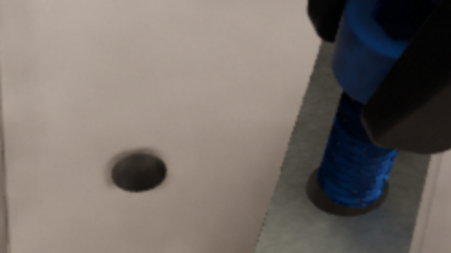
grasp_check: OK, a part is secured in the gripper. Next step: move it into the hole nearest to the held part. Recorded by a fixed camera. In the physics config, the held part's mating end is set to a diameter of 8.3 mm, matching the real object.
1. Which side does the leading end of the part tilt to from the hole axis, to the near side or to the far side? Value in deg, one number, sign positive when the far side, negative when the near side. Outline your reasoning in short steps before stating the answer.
Leading end at [349, 182]
20 mm back along its center line: [388, 69]
If it were straight, that would be at [361, 51]
The difference has a component of 15.0 px to the near side
At about 5.87 px/mm, that's 15.0 / 5.87 = 2.6 mm
Its top leans asin(2.6 / 20) = 7° that way, so its leading end points to the far side
Answer: 7

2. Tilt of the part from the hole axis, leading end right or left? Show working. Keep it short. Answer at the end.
Leading end at [349, 182]
20 mm back along its center line: [388, 69]
If it were straight, that would be at [361, 51]
The difference has a component of 27.7 px right
At about 9.34 px/mm, that's 27.7 / 9.34 = 3.0 mm
Its top leans asin(3.0 / 20) = 9° that way, so its leading end points left
Answer: left

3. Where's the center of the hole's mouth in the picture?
[347, 187]

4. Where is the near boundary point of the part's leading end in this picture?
[346, 209]

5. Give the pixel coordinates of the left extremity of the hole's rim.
[305, 185]

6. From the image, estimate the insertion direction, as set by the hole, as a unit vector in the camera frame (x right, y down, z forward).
[0.13, 0.60, 0.79]

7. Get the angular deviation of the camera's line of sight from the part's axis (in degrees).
40

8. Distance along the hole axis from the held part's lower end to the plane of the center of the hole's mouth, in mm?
1.4 mm

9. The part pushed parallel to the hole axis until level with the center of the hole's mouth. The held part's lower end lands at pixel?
[349, 190]
